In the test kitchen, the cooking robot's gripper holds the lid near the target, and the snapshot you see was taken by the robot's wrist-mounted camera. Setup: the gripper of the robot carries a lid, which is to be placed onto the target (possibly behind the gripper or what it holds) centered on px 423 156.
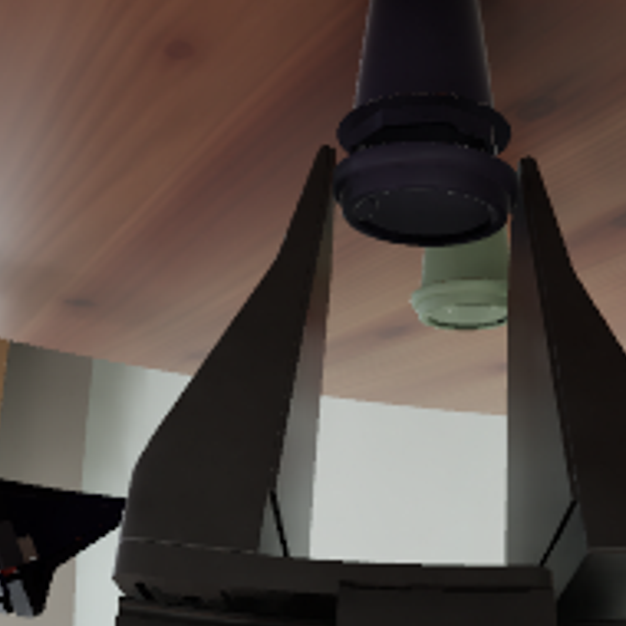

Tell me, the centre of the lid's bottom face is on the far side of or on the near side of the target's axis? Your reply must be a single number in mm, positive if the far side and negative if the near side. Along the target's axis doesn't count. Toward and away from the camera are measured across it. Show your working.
Leading end at (425, 184), target at (423, 156)
Gap along the axis ≈ 9.3 mm
Pushed straight on, it lands at (425, 140)
Its miss has a component of 16.1 px to the near side
Scale that way ≈ 2.27 px/mm
Offset = 16.1 / 2.27 = 7.1 mm
Answer: -7.1
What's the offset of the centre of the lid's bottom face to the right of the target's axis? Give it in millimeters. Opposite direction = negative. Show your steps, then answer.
Leading end at (425, 184), target at (423, 156)
Gap along the axis ≈ 9.3 mm
Pushed straight on, it lands at (425, 140)
Its miss has a component of 2.6 px right
Scale that way ≈ 5.05 px/mm
Offset = 2.6 / 5.05 = 0.5 mm
Answer: 0.5
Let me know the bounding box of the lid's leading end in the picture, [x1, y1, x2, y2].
[331, 140, 521, 219]
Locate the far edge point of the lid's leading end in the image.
(426, 219)
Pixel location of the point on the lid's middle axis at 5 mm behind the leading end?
(425, 208)
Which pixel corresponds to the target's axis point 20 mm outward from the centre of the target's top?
(423, 249)
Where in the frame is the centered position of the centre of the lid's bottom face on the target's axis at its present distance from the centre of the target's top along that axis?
(423, 198)
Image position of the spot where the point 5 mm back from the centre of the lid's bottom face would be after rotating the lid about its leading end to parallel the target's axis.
(426, 208)
